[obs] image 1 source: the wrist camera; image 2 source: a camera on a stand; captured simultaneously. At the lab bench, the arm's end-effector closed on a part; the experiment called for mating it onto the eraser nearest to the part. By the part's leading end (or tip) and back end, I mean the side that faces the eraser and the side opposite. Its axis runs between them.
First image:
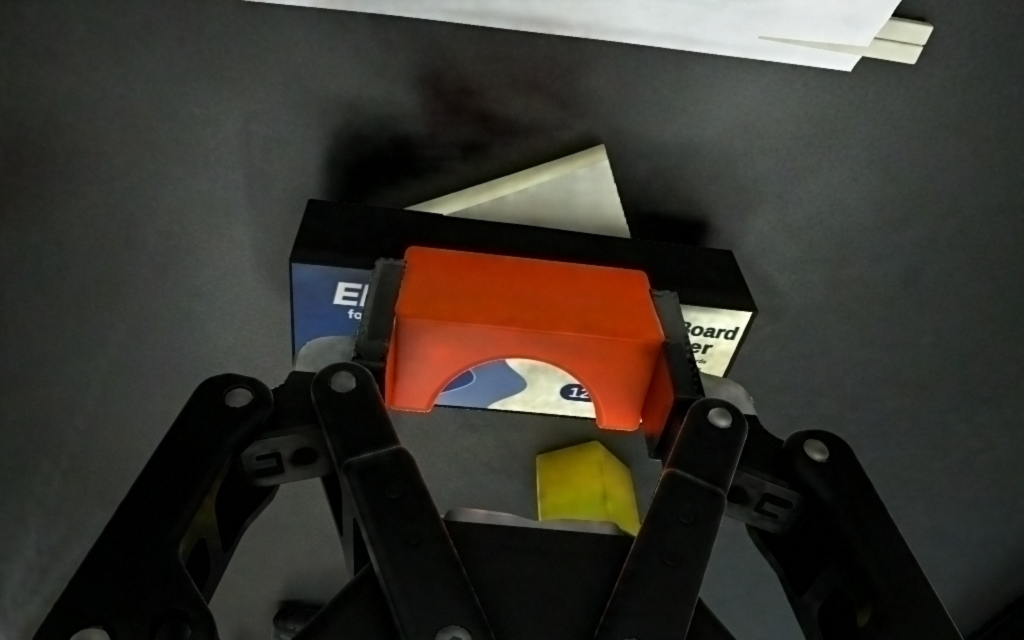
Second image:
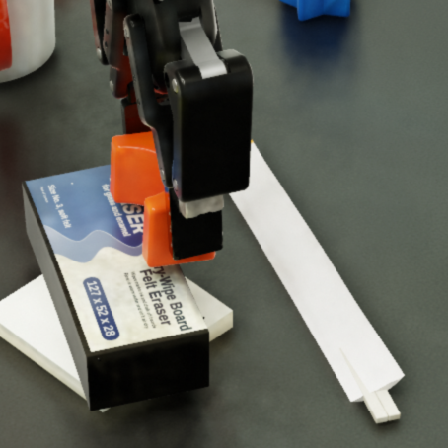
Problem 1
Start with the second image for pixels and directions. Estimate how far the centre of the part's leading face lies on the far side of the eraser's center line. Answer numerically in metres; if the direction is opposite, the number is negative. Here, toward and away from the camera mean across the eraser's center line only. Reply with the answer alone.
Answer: +0.009

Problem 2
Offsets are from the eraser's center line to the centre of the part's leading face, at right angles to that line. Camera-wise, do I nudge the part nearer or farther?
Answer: nearer

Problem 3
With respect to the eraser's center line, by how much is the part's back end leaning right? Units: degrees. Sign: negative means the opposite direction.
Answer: +5

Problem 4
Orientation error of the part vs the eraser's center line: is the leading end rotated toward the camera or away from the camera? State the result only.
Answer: toward

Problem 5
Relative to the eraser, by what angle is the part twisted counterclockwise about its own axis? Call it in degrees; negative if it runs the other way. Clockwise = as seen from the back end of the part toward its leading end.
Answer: +1

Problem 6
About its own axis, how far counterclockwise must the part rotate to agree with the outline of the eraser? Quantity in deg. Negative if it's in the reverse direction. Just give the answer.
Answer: -1
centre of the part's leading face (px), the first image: (520, 304)
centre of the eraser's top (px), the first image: (520, 355)
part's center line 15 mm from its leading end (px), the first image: (521, 338)
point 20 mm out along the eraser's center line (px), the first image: (523, 407)
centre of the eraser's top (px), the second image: (111, 251)
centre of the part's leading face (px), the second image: (160, 225)
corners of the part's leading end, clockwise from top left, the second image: (108, 192), (172, 184), (215, 260), (148, 269)
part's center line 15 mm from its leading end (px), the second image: (162, 196)
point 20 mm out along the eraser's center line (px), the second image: (108, 214)
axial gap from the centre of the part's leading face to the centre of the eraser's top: 0.005 m
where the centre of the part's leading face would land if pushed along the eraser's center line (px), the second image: (161, 235)
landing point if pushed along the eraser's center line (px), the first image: (519, 291)

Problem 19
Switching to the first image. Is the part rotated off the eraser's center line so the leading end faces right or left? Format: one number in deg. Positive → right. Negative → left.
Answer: +1
